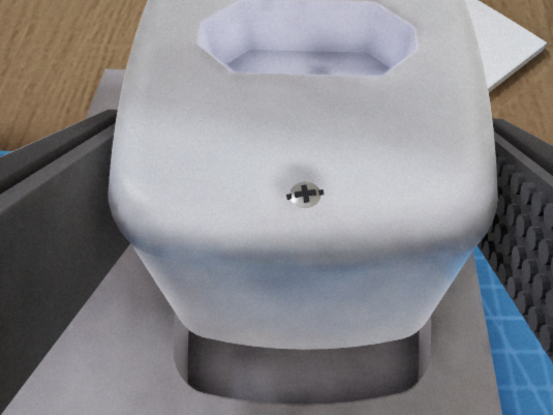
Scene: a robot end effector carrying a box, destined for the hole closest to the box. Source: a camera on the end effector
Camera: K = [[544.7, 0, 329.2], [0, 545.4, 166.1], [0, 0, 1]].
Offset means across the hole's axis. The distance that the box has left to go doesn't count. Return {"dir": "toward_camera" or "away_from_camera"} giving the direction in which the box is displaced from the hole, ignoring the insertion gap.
{"dir": "away_from_camera"}
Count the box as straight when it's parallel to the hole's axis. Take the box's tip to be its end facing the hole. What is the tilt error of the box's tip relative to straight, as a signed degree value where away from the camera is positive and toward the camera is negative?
+4°
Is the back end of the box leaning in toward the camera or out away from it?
toward
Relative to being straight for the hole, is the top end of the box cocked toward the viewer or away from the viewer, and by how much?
Toward the viewer, 4°
